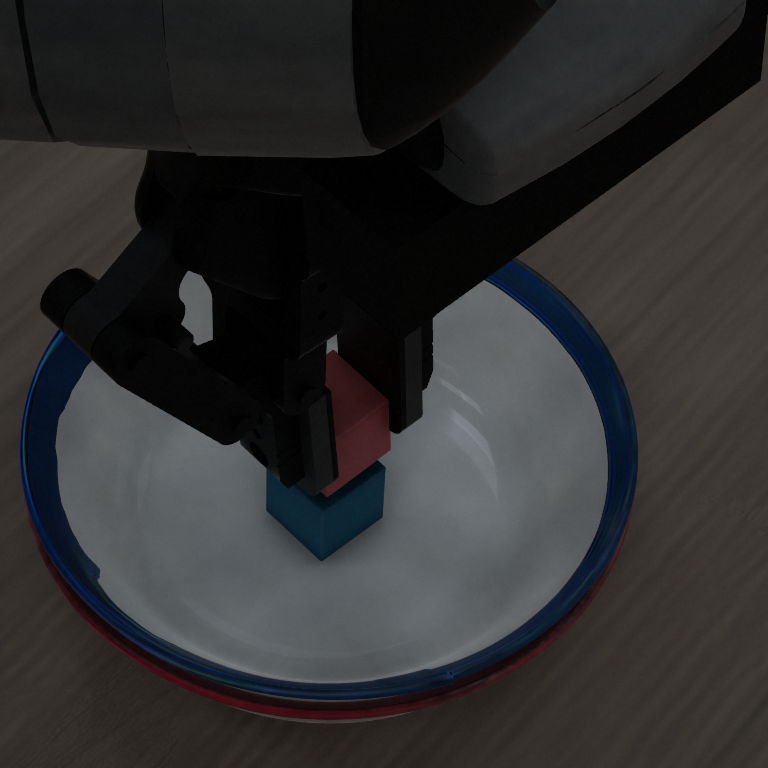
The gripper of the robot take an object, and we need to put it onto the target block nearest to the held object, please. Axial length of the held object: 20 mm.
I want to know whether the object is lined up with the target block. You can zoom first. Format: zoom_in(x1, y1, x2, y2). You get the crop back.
zoom_in(260, 380, 460, 580)
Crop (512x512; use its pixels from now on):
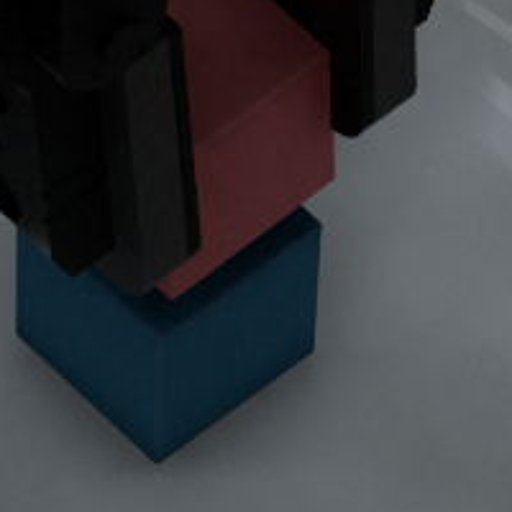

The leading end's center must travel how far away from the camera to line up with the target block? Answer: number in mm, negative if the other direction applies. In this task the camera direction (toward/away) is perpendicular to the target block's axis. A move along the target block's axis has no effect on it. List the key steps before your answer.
Leading end at [183, 176], target block at [169, 213]
Gap along the axis ≈ 3.0 mm
Pushed straight on, it lands at [182, 195]
Its miss has a component of 18.4 px away from the camera
Scale that way ≈ 8.68 px/mm
Offset = 18.4 / 8.68 = 2.1 mm
Answer: -2.1

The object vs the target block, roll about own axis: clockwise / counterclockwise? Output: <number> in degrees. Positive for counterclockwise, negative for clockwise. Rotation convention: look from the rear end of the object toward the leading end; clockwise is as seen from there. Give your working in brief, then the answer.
Across its leading end, its midline runs from [100, 237] to [265, 115]
Matched to the target block, that would run from [100, 237] to [265, 114]
So it's rolled about 0°
Answer: 0

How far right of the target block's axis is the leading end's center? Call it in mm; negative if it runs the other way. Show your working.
Leading end at [183, 176], target block at [169, 213]
Gap along the axis ≈ 3.0 mm
Pushed straight on, it lands at [182, 195]
Its miss has a component of 13.1 px right
Scale that way ≈ 10.86 px/mm
Offset = 13.1 / 10.86 = 1.2 mm
Answer: 1.2

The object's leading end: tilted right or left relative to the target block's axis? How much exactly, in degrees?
right, 3 degrees

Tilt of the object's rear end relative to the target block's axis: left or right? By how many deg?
left, 3 degrees
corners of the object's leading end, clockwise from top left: [29, 172], [194, 52], [337, 179], [172, 303]
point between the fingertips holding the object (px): [200, 92]
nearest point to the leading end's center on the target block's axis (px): [169, 194]
